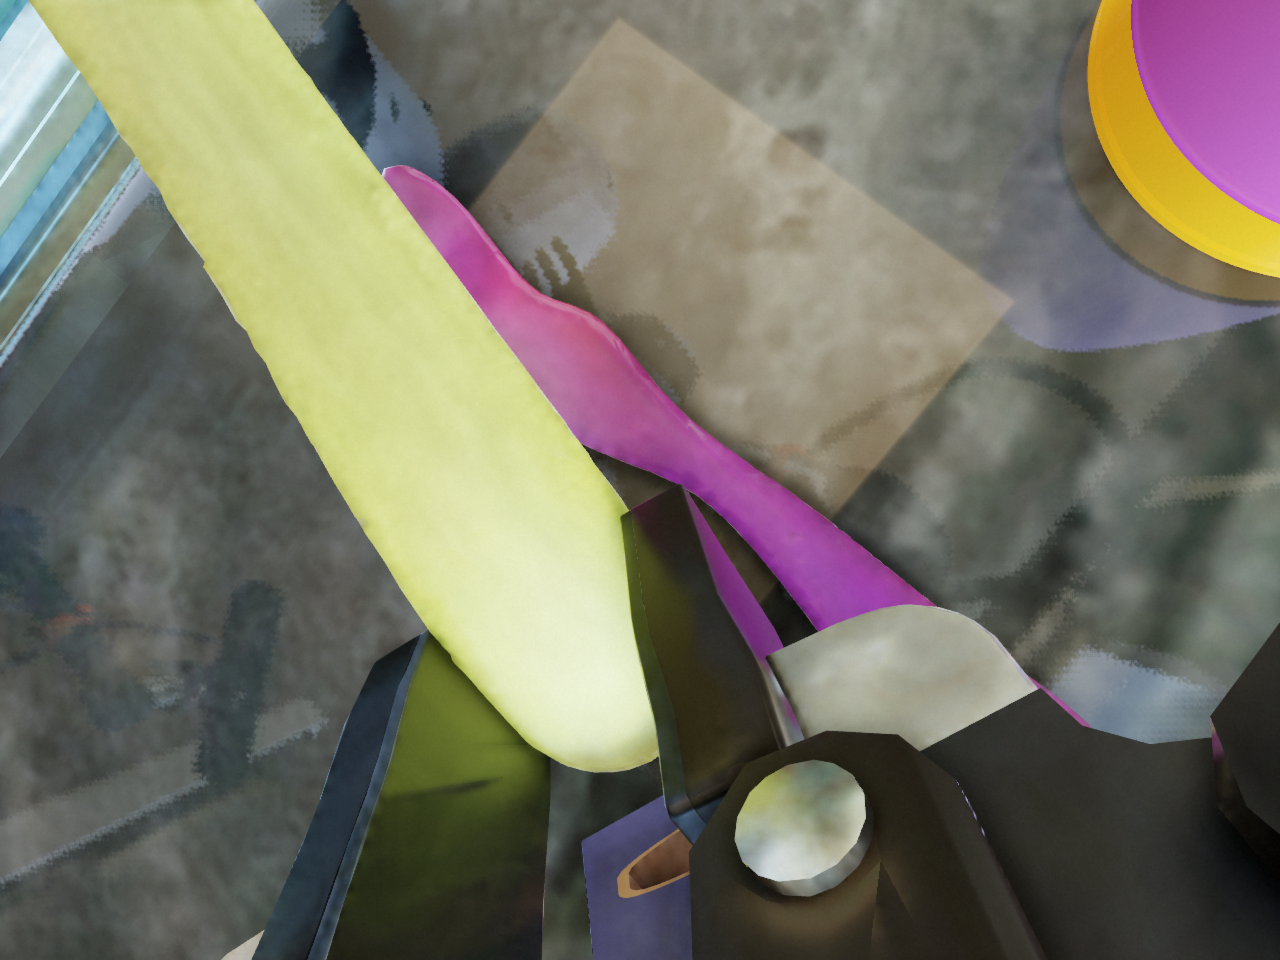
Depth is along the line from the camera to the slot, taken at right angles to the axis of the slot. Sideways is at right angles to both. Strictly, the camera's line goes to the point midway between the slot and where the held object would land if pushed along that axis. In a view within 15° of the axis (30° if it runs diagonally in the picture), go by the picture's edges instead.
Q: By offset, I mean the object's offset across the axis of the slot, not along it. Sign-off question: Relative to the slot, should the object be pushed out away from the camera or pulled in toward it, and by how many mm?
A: In toward the camera, 3.5 mm
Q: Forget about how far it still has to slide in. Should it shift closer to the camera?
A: Yes
